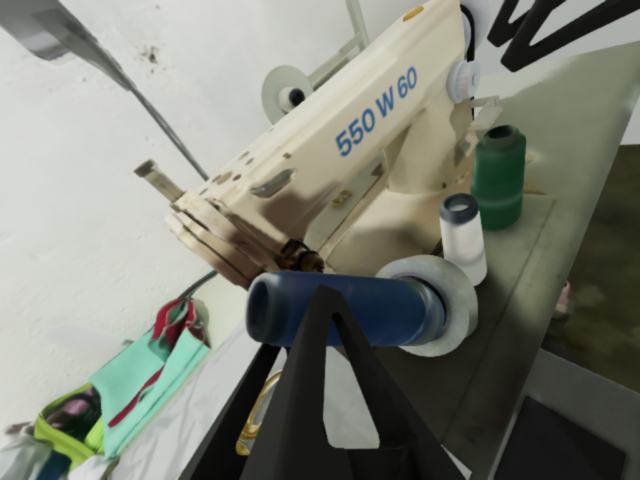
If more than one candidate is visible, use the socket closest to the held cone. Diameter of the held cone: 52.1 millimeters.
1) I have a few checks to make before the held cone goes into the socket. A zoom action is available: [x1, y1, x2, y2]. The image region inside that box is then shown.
[250, 140, 590, 480]
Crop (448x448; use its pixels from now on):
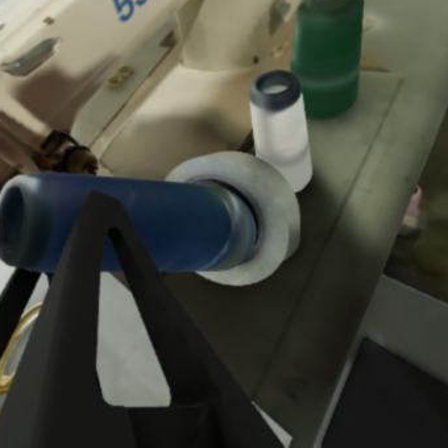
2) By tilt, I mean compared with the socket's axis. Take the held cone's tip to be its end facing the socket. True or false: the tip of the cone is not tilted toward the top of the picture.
True
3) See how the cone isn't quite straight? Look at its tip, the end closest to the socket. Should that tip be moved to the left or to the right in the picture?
Left
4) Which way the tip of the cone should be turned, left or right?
It should be turned to the left.
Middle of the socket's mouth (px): [213, 219]
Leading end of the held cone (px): [219, 226]
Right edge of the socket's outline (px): [259, 230]
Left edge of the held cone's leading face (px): [188, 218]
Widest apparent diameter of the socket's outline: 91 px
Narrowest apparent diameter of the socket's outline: 73 px
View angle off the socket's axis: 26.6°
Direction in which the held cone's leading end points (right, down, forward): [0.77, 0.21, 0.60]
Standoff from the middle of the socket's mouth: 7 mm
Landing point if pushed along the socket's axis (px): [223, 223]
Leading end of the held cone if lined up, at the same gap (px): [209, 222]
